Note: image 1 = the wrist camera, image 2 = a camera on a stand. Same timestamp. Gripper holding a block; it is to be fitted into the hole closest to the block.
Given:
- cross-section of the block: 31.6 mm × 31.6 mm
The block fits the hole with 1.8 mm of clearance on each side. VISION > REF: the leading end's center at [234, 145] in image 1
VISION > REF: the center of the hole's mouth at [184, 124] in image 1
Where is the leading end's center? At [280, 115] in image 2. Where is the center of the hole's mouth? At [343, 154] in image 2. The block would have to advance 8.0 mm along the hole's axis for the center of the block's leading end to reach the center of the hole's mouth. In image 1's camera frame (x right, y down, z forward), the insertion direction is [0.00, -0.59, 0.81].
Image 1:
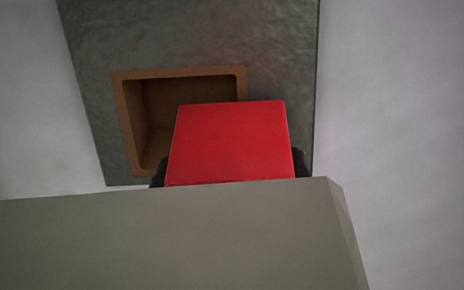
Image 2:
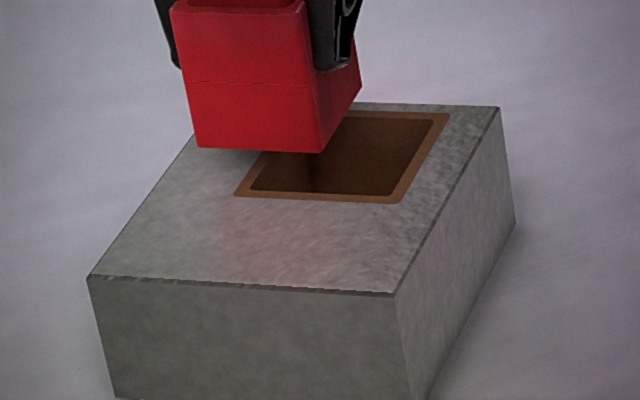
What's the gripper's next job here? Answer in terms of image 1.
Shift the block 16.1 mm to the left. Then push it straight in.
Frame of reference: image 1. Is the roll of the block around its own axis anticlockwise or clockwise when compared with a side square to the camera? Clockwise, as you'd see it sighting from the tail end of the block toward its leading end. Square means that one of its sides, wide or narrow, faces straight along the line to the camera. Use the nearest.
Anticlockwise
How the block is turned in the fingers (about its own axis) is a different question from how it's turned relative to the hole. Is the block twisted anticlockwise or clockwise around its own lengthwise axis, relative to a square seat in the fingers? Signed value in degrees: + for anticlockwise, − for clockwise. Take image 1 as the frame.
-2
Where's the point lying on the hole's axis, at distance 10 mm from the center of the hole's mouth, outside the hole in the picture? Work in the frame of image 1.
[182, 143]
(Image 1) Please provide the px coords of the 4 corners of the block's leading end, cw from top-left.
[178, 104], [284, 99], [285, 182], [190, 186]
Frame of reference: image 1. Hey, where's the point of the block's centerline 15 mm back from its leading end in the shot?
[233, 175]
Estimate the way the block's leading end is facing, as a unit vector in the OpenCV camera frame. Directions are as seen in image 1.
[0.01, -0.58, 0.81]
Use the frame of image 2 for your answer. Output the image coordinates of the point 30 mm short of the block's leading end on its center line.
[259, 4]
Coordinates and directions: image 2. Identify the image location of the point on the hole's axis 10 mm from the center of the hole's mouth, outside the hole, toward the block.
[336, 117]
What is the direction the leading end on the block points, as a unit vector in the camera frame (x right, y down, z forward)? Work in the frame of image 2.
[0.15, 0.84, 0.52]
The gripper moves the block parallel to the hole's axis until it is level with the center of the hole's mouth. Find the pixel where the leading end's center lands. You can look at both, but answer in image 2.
[286, 144]
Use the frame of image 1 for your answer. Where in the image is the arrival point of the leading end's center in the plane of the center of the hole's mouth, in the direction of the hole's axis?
[234, 131]
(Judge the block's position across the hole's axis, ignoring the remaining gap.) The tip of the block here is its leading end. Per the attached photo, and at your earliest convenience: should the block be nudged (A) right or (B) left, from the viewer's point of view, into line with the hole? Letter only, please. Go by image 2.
A
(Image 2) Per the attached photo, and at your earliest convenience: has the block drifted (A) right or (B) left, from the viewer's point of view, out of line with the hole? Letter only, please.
B
